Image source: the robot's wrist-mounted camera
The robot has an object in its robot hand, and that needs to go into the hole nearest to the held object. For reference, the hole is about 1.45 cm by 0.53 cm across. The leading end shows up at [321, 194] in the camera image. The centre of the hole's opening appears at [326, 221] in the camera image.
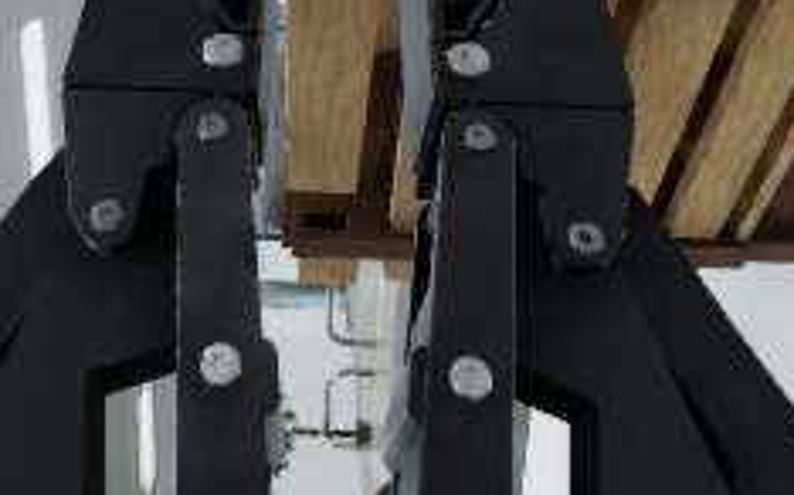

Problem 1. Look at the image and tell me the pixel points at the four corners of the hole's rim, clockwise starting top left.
[305, 214], [346, 215], [346, 228], [305, 227]
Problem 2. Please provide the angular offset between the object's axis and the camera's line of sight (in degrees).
28
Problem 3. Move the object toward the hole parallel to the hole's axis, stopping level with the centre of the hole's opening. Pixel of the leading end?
[319, 226]
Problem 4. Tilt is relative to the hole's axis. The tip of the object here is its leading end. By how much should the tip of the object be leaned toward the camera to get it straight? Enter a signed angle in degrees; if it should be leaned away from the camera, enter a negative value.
14°
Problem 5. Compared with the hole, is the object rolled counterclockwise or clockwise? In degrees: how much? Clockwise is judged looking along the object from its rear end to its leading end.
Hard to tell from this view: somewhere between 16 degrees clockwise and 13 degrees counterclockwise. I'd look again from closer, or from another side.
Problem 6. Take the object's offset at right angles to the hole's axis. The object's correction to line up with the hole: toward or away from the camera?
Away
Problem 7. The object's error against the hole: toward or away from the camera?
Toward
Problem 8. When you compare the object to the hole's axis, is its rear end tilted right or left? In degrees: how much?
1 degree right
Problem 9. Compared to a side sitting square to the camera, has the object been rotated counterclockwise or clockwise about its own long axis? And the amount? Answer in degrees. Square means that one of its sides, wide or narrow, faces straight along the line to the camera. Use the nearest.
Can't tell exactly from this view: probably between 4 degrees clockwise and 26 degrees counterclockwise. I'd look again from closer, or from another side.
